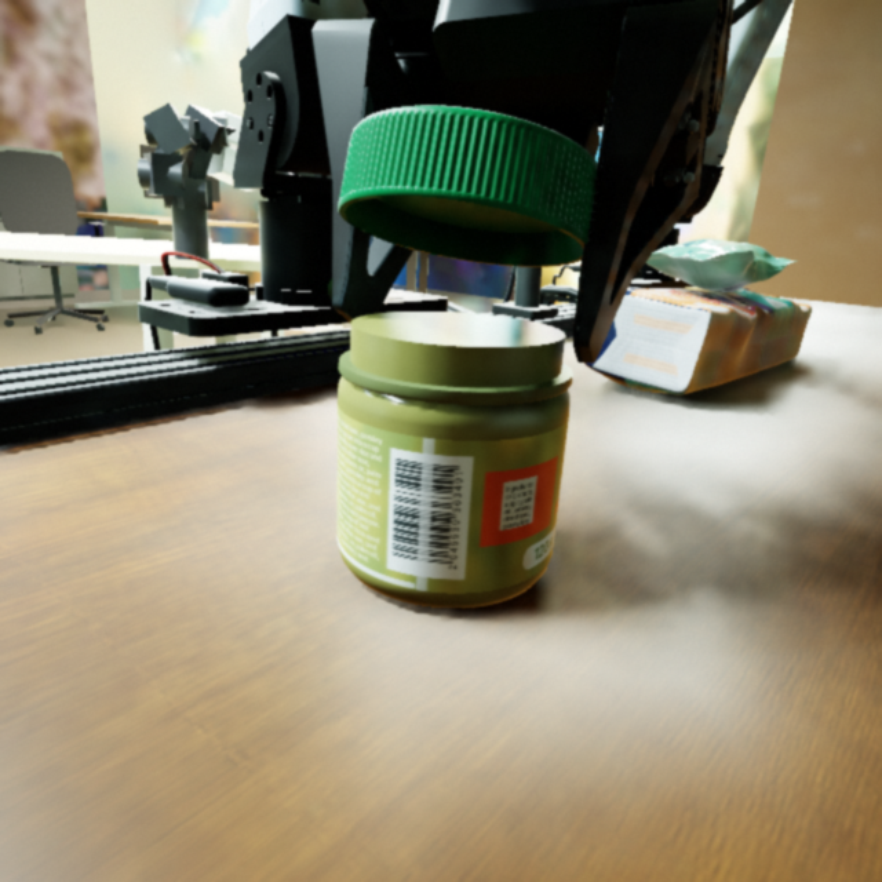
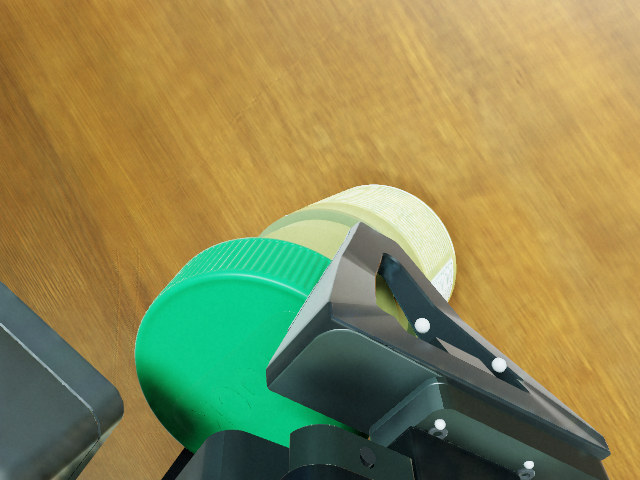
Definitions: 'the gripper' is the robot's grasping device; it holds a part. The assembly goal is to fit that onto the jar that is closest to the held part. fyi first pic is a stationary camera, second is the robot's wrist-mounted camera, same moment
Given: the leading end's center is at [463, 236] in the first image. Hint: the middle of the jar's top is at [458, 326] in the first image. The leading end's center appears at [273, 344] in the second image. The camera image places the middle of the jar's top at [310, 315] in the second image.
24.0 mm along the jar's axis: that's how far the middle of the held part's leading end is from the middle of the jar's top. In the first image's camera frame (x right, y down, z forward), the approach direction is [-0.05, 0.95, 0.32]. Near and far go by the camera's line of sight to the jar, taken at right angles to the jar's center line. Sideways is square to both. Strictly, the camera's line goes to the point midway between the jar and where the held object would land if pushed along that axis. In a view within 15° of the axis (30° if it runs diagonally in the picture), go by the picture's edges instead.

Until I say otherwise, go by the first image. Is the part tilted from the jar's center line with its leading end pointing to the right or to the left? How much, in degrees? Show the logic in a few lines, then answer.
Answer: Leading end at [463, 236]
20 mm back along its center line: [476, 160]
If it were straight, that would be at [468, 155]
The difference has a component of 8.2 px to the right
At about 3.84 px/mm, that's 8.2 / 3.84 = 2.1 mm
Its rear end leans asin(2.1 / 20) = 6° that way, so its leading end points to the left
So: 6 degrees left

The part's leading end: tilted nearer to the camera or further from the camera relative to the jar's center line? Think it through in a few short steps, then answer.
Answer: If it were straight, the part would be seen about 89° from end-on
It's seen about 102° from end-on
Its rear end leans 102 - 89 = 13° further from the camera, so its leading end points nearer to the camera
So: nearer
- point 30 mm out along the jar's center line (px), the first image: [465, 213]
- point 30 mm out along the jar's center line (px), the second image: [263, 352]
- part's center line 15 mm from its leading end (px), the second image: [256, 375]
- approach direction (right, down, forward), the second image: [0.42, -0.23, 0.88]
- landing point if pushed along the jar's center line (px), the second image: [309, 315]
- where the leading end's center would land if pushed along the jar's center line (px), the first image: [458, 326]

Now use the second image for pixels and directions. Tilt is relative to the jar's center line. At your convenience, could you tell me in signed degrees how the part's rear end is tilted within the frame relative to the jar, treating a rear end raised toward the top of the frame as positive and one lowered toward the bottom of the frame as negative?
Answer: -15°
